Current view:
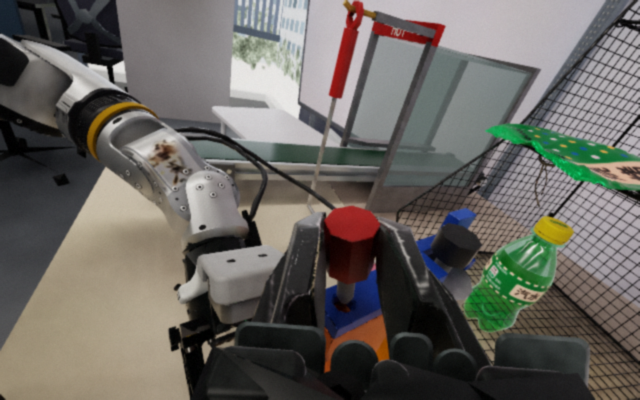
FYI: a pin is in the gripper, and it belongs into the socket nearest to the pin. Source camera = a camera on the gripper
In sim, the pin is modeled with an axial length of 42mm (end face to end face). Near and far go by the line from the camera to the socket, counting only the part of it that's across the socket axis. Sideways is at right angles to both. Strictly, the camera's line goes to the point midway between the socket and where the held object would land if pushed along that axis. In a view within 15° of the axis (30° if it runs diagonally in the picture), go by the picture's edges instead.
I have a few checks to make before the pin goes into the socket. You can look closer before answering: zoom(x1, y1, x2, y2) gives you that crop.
zoom(320, 230, 420, 330)
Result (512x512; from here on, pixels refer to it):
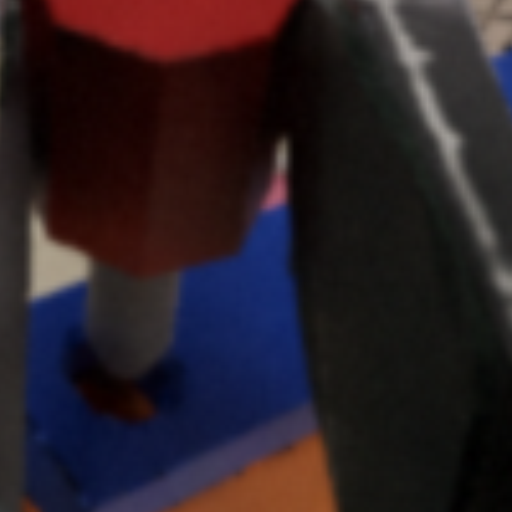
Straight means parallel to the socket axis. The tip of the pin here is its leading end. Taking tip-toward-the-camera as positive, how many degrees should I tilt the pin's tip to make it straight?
8 degrees
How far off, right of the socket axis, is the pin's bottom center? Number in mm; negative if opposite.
-0.2
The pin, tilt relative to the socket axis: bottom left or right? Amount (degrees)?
10° right
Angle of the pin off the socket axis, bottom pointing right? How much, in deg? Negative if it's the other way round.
10
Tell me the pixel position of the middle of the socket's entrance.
(123, 369)
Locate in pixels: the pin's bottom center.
(125, 357)
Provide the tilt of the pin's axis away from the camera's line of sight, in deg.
35
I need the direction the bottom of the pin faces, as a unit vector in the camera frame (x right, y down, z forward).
[-0.01, 0.81, 0.58]
